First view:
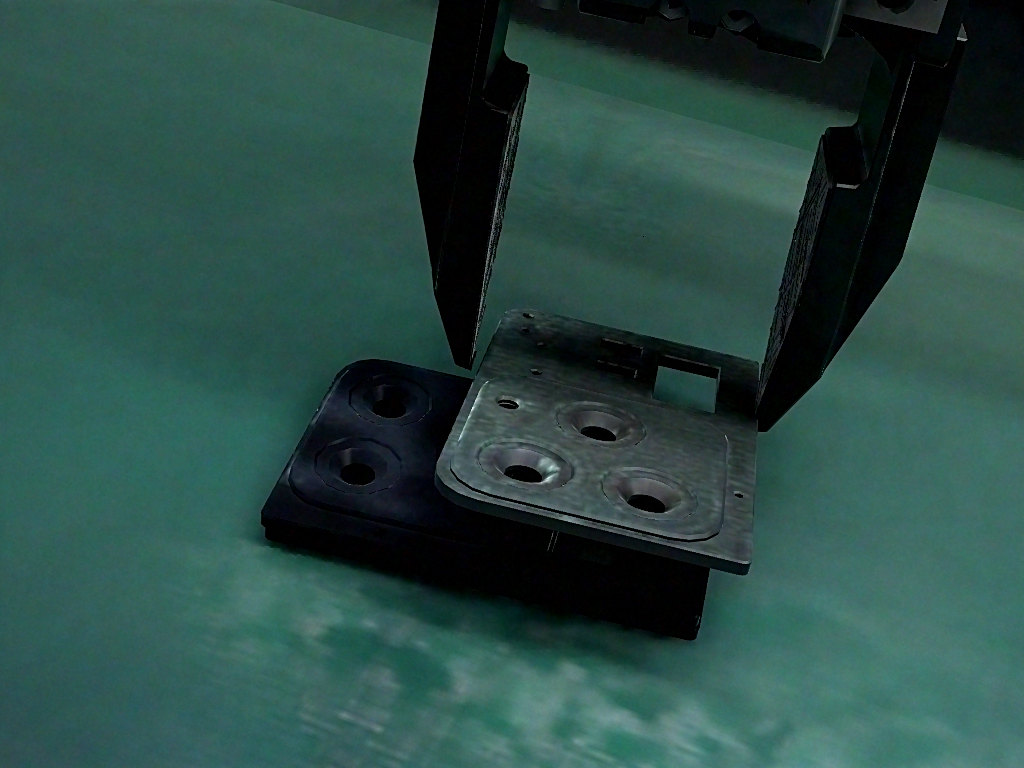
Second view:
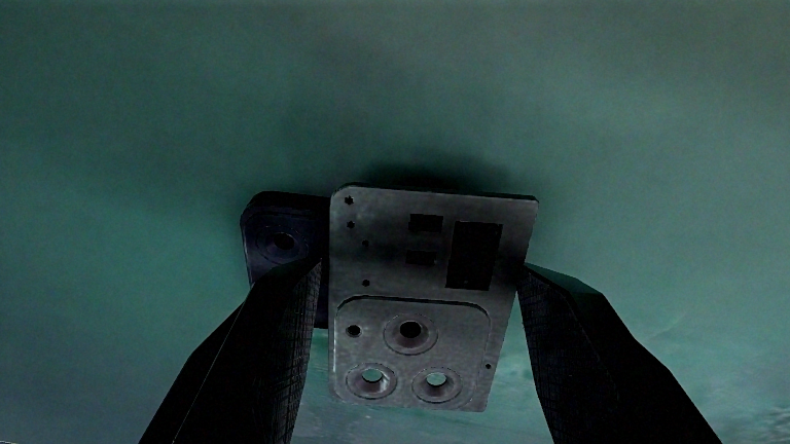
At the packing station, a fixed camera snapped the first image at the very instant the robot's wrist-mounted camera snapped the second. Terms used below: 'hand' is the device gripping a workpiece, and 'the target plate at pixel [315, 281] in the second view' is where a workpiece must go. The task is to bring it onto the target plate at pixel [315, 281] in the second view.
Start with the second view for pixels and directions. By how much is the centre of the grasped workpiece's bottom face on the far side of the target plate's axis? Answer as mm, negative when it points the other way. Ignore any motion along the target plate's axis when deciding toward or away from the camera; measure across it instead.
-5.8

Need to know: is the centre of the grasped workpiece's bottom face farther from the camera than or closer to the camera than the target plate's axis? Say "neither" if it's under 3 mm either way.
closer

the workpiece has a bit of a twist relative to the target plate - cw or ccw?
ccw

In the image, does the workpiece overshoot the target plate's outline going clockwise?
No.

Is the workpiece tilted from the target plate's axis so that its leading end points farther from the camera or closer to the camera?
farther

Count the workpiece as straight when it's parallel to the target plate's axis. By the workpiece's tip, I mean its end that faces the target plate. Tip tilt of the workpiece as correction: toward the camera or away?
As correction, the tip should be tilted 10° toward the camera.

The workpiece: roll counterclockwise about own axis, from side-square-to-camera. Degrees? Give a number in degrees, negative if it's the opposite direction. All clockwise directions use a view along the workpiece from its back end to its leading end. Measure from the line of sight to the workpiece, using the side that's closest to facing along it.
-9

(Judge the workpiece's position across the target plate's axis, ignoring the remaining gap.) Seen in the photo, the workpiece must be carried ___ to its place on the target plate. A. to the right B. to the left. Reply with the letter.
B
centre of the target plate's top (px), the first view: (423, 452)
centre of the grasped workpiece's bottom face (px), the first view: (610, 428)
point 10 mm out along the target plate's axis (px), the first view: (427, 407)
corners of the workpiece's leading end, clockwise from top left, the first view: (505, 313), (757, 372), (748, 577), (423, 499)
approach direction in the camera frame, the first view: [-0.11, 0.80, 0.59]
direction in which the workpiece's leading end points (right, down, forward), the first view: [-0.18, 0.88, 0.44]
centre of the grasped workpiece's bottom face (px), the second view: (418, 310)
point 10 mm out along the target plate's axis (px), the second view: (308, 305)
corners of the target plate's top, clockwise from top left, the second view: (235, 208), (394, 227), (379, 338), (253, 324)
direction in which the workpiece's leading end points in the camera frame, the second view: [0.01, -0.44, 0.90]
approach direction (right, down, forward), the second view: [0.05, -0.59, 0.81]
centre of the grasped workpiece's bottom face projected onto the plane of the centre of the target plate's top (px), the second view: (418, 282)
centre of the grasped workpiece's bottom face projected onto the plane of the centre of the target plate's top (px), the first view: (601, 477)

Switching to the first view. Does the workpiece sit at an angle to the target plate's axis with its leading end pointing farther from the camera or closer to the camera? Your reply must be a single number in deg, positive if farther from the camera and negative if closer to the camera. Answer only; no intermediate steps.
-10

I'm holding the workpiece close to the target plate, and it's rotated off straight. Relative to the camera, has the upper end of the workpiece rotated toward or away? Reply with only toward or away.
away
